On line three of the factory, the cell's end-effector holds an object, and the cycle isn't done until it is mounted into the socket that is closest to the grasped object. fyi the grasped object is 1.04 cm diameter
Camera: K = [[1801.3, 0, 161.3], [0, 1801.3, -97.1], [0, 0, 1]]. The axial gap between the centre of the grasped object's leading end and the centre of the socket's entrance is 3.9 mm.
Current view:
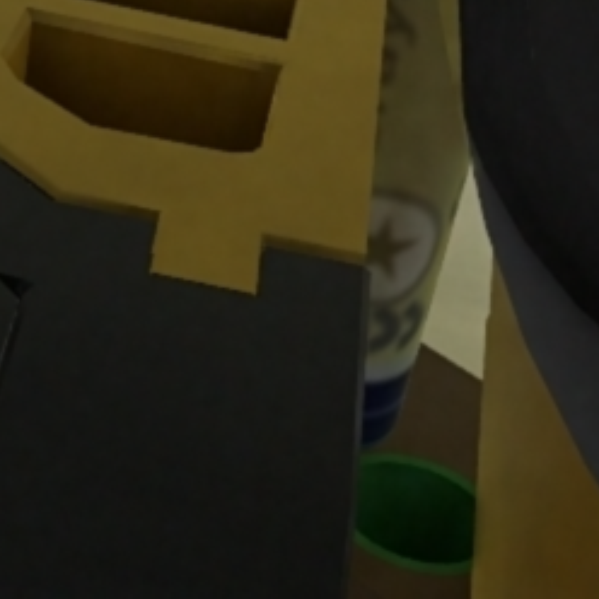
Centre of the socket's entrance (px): [414, 511]
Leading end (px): [328, 412]
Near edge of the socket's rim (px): [405, 557]
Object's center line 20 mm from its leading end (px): [383, 199]
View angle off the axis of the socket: 56 degrees
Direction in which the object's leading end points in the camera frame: [-0.16, 0.88, 0.44]
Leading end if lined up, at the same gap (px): [426, 466]
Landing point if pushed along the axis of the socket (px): [317, 456]

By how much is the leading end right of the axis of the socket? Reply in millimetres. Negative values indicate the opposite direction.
-8.0

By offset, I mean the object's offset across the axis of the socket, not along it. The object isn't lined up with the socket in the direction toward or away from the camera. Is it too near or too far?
Too far

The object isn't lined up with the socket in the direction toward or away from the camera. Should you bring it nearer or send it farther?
Nearer

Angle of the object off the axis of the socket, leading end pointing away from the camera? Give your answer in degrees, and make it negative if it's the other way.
8

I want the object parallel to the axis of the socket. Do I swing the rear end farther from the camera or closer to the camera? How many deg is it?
8 degrees farther
